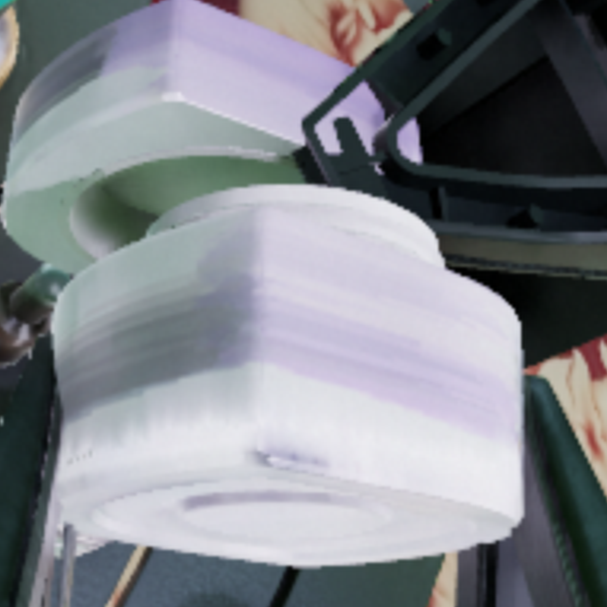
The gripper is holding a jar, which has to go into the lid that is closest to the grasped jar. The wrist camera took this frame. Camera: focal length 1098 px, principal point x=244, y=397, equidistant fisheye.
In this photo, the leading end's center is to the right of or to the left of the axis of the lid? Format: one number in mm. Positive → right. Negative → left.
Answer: 9.6
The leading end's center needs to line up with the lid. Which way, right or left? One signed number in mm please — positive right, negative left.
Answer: -9.6
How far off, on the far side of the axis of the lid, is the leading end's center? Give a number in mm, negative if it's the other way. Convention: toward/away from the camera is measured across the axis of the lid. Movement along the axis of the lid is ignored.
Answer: -8.3
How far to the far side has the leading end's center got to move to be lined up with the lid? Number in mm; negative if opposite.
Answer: 8.3
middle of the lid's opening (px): x=214, y=231
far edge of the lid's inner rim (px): x=218, y=289
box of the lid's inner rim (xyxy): [69, 156, 360, 289]
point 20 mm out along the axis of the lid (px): x=211, y=375
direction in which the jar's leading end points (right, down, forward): [0.03, -0.95, 0.30]
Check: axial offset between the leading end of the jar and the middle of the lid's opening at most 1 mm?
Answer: no
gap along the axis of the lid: 7.2 mm
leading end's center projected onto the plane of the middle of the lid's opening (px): x=290, y=201
